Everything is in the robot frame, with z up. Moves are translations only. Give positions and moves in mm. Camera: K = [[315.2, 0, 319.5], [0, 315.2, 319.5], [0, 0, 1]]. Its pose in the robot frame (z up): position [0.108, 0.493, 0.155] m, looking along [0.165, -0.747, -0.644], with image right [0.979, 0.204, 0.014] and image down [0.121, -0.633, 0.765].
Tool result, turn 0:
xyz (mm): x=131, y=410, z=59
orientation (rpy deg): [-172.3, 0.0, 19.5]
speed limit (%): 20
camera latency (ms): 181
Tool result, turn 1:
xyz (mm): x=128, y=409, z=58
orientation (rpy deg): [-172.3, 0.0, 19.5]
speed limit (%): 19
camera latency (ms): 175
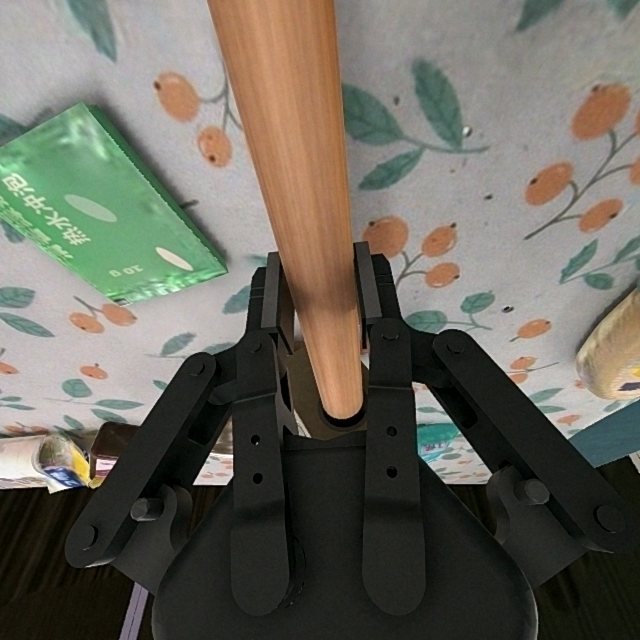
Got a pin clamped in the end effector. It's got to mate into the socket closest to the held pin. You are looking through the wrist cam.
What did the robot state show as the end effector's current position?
x=128, y=409, z=58
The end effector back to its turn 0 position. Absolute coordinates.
x=131, y=410, z=59
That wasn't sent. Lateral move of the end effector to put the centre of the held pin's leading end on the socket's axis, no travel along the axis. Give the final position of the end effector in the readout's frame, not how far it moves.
x=128, y=409, z=61
